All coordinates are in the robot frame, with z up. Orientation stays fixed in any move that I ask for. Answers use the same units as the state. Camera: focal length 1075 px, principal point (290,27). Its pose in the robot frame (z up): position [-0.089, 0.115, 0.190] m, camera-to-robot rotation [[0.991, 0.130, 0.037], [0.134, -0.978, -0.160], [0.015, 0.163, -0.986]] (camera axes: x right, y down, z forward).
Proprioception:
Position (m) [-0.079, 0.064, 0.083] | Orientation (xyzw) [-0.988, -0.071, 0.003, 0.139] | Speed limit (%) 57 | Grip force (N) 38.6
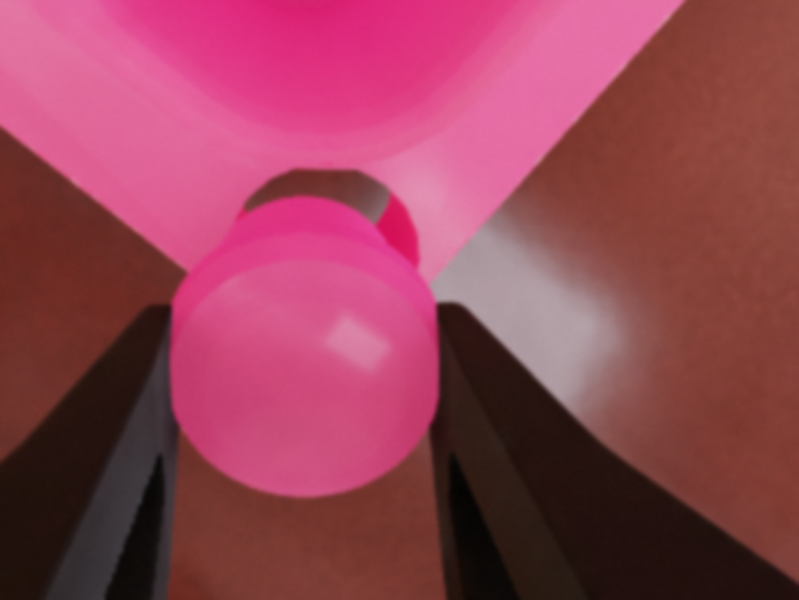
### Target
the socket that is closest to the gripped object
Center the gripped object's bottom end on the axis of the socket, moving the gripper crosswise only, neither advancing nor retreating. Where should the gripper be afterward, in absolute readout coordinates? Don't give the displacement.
[-0.076, 0.064, 0.083]

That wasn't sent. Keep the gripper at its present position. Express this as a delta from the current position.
[0.000, 0.000, 0.000]
